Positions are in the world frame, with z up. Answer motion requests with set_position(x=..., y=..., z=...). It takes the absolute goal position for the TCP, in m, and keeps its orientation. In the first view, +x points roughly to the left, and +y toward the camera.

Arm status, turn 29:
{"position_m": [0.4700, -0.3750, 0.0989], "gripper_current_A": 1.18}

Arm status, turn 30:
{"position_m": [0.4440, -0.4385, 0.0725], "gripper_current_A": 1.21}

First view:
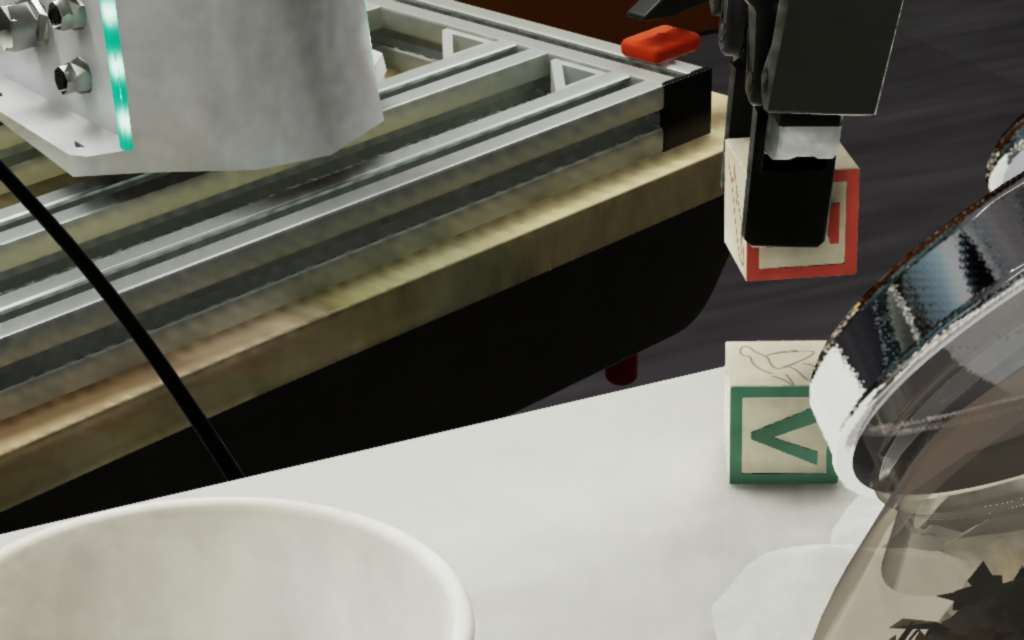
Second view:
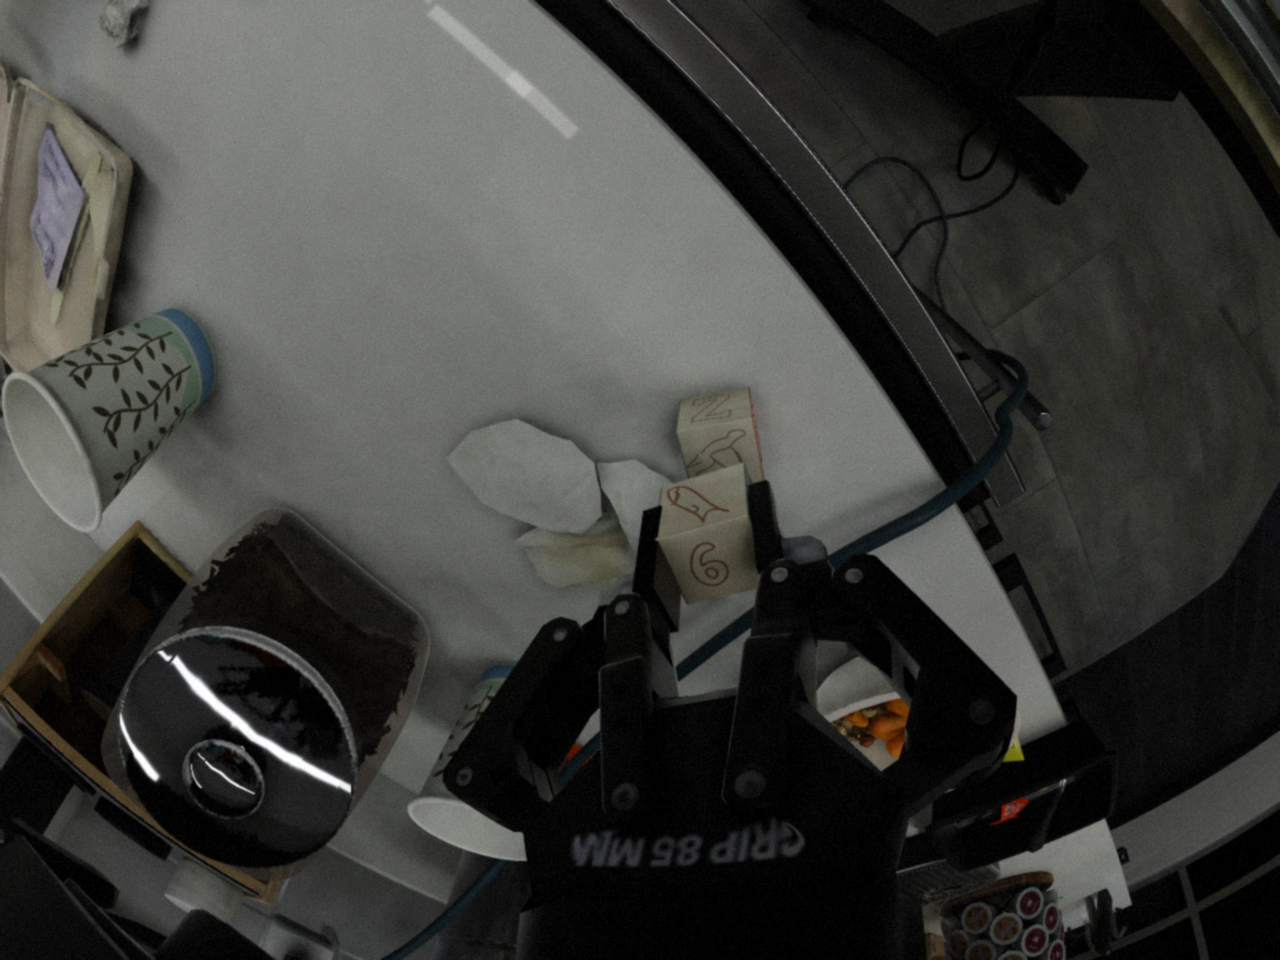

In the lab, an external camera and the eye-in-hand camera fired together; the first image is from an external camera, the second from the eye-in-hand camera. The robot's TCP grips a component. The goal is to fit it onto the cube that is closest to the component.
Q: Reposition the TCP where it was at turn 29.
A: set_position(x=0.4700, y=-0.3750, z=0.0989)
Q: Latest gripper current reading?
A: 1.21 A
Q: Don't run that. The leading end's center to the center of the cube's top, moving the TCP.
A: set_position(x=0.4453, y=-0.4403, z=0.0411)
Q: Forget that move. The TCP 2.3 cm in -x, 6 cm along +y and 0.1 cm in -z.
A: set_position(x=0.4210, y=-0.3785, z=0.0715)
